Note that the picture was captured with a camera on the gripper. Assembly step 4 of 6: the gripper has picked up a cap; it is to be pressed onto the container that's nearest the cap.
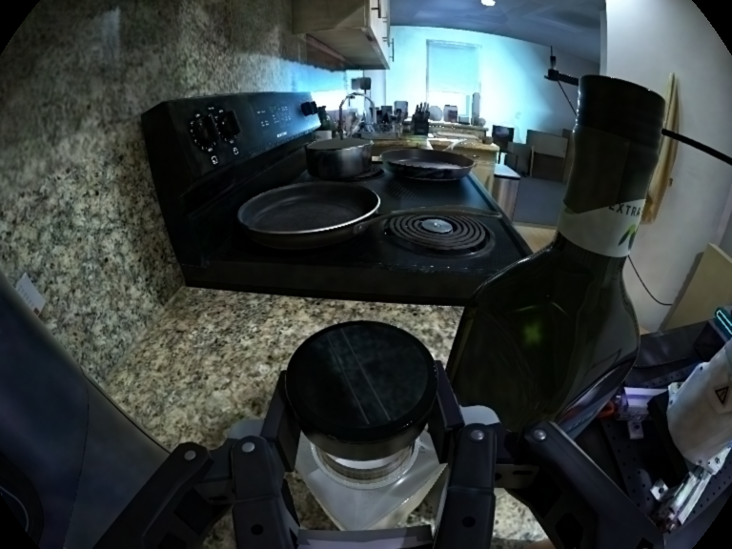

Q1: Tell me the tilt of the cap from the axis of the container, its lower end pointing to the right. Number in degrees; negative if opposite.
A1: 0
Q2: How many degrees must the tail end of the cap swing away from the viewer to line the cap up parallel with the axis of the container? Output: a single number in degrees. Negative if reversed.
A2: -1
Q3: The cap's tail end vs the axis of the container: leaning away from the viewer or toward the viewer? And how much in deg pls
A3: away, 1°
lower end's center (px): [362, 399]
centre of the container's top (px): [364, 423]
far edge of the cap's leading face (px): [360, 349]
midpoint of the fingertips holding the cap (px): [361, 379]
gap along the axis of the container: 23.9 mm
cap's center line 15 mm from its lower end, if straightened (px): [361, 377]
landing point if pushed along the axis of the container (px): [363, 425]
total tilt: 1°
